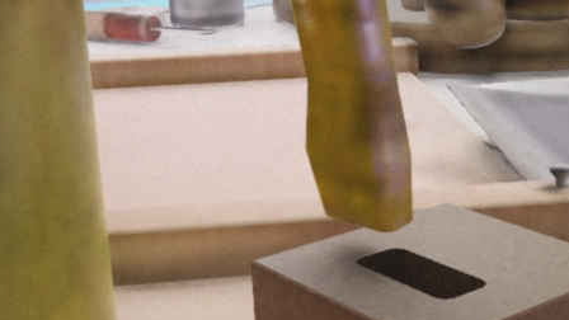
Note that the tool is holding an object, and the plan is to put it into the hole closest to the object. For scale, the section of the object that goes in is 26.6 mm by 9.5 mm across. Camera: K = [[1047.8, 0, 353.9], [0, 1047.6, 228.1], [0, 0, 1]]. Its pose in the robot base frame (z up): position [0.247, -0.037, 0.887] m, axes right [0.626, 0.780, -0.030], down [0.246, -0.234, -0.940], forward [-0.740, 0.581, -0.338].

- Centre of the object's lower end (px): [368, 220]
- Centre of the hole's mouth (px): [419, 272]
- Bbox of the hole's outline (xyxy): [350, 246, 492, 301]
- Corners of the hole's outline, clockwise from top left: [350, 261], [397, 246], [492, 283], [444, 301]
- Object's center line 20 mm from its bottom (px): [354, 141]
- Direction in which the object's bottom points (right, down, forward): [0.16, 0.88, 0.44]
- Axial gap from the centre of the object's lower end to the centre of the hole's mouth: 8 mm
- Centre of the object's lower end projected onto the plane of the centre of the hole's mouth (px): [369, 251]
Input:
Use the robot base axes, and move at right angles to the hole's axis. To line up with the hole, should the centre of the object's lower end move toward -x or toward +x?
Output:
+x
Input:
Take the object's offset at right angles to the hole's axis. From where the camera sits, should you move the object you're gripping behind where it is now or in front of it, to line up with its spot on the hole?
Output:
In front
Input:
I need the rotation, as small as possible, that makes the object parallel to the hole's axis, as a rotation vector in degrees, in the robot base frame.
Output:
[-10, -1, 0]
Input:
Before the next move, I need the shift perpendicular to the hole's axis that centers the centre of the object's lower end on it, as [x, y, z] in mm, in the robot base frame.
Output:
[17.2, 0.1, 0.0]
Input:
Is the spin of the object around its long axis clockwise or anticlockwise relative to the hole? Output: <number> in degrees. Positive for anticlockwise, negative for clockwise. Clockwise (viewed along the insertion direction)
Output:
6.9
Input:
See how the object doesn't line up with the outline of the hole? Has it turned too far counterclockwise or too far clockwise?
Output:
counterclockwise
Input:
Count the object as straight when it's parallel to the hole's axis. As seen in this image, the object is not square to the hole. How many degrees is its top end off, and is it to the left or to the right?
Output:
7.6 degrees, to the left
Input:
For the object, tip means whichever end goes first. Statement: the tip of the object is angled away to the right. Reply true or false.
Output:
true
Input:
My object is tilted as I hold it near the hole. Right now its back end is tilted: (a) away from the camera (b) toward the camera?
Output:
b
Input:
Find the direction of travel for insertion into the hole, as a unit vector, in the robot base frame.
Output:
[0.00, 0.00, -1.00]
